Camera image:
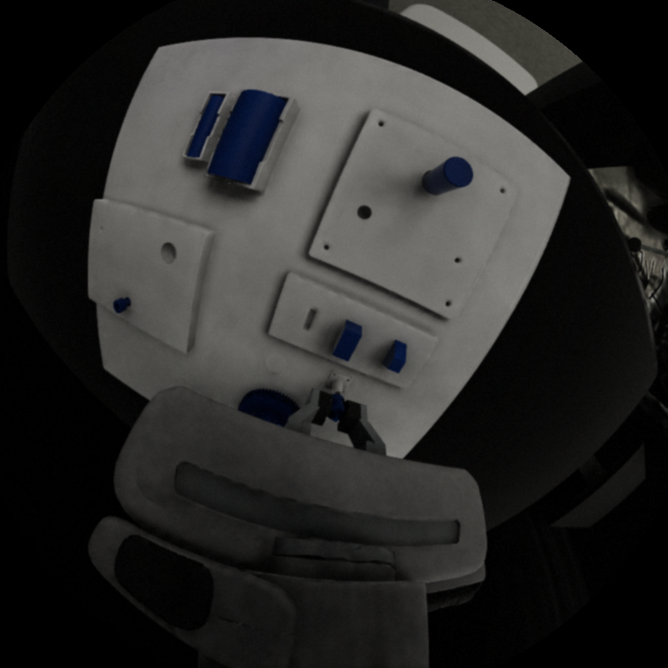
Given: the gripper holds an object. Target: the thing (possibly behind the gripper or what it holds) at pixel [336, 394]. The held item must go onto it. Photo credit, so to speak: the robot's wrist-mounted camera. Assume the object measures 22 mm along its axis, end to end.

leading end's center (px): (335, 401)
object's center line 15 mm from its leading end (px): (335, 414)
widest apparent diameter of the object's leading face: 19 px
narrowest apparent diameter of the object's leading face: 15 px
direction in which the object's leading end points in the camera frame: [-0.01, -0.35, 0.94]
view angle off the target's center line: 38°
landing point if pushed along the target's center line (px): (336, 392)

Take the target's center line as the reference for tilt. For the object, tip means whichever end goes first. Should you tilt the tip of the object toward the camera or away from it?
toward

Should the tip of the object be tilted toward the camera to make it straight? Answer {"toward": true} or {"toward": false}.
{"toward": true}

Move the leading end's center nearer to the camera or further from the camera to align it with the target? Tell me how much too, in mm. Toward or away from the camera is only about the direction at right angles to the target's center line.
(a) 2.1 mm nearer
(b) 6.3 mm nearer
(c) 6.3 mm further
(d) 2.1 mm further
d

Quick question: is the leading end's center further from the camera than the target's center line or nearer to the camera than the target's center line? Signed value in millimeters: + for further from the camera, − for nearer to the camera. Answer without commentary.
-2.1

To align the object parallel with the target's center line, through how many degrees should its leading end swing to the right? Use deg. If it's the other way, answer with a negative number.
+5

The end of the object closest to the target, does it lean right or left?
It leans left.
